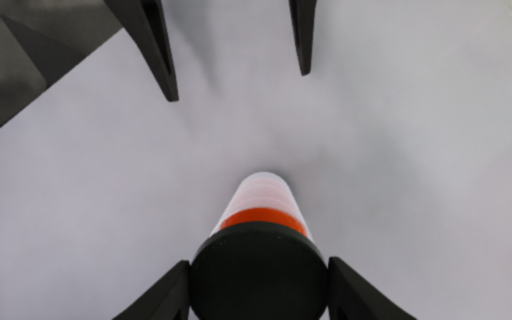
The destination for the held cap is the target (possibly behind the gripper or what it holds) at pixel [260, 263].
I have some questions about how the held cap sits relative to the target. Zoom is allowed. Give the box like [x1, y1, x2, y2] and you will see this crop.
[170, 110, 380, 320]
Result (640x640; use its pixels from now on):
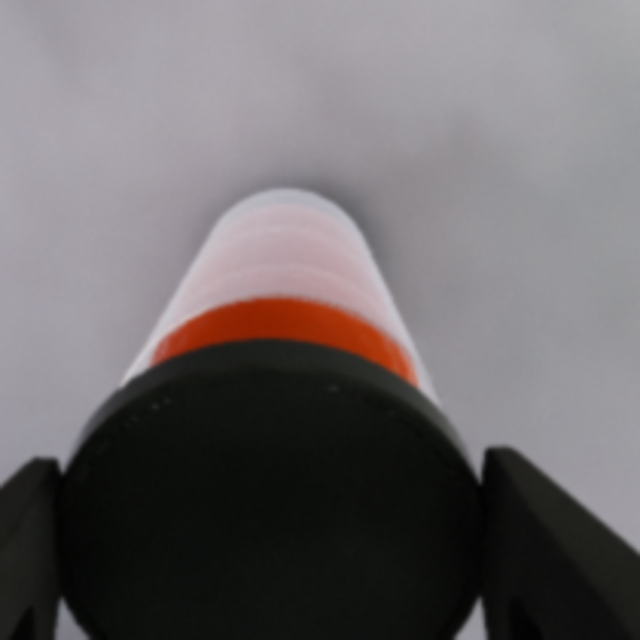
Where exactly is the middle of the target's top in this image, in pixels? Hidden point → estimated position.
[276, 468]
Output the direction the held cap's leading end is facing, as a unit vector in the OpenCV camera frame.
[0.02, -0.34, 0.94]
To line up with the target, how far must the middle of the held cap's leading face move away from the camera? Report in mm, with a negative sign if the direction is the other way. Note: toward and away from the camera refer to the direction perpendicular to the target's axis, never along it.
0
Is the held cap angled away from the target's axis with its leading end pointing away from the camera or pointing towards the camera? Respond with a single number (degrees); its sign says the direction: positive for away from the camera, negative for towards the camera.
-16
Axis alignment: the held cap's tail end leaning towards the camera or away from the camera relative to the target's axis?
away
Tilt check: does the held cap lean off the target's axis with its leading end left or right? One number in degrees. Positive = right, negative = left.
-2
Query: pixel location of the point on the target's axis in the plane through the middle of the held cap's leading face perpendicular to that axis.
[273, 526]
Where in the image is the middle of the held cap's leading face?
[269, 523]
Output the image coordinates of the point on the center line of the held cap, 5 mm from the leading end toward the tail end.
[268, 556]
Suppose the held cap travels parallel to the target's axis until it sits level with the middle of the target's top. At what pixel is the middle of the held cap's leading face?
[272, 466]
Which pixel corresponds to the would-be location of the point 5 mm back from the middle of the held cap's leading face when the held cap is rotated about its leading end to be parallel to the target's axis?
[268, 544]
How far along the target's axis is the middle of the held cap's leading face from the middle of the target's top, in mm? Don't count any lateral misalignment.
17 mm
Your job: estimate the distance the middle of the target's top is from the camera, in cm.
13.2 cm
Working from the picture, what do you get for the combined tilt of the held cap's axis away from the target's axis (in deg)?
16°
